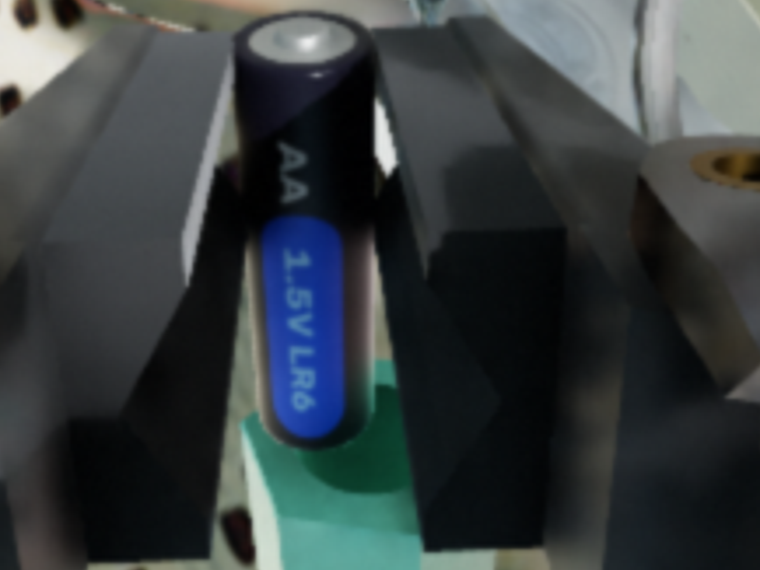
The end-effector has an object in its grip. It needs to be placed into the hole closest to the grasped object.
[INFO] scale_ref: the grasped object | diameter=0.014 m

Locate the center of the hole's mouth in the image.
(370, 436)

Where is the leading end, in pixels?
(316, 412)

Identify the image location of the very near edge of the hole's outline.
(373, 494)

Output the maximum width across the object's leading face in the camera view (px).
115 px

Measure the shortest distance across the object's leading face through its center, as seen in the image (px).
80 px

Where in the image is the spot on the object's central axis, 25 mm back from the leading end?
(309, 245)

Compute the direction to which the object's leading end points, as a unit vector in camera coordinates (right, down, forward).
[0.01, 0.79, 0.61]

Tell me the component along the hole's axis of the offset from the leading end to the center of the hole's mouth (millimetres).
3 mm

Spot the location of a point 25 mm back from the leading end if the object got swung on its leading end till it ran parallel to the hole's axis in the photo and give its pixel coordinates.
(306, 248)

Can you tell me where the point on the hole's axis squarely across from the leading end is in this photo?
(369, 420)

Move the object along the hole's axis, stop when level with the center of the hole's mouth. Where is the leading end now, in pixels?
(317, 428)

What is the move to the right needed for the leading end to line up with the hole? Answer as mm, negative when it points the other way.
6

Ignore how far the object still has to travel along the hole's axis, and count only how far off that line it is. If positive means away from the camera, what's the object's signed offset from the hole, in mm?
+2 mm

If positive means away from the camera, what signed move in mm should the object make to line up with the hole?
-2 mm

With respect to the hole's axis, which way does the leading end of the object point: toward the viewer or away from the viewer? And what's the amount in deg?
Toward, 1°
